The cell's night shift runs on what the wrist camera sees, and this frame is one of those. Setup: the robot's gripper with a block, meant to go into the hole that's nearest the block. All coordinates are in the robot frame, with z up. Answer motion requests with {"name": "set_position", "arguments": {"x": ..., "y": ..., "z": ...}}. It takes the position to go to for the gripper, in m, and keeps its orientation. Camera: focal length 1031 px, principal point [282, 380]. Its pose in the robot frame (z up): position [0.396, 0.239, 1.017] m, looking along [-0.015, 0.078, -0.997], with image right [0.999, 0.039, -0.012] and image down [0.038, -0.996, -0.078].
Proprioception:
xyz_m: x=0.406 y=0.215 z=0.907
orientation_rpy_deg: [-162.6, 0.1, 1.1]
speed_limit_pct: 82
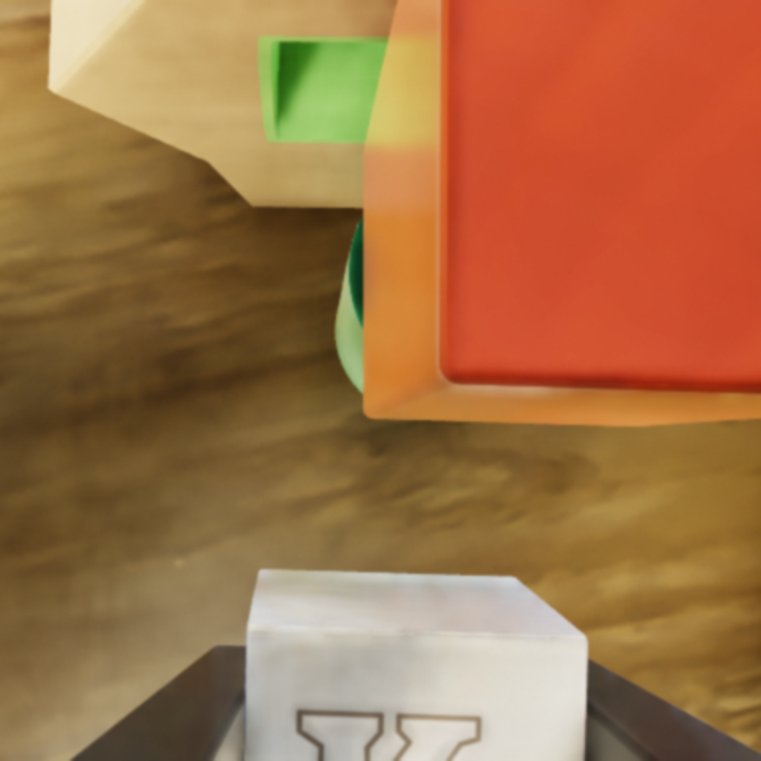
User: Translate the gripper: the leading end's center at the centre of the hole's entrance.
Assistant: {"name": "set_position", "arguments": {"x": 0.406, "y": 0.270, "z": 0.898}}
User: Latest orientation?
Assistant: [-162.6, 0.1, 1.1]
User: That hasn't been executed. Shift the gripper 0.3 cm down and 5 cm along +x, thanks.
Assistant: {"name": "set_position", "arguments": {"x": 0.456, "y": 0.215, "z": 0.904}}
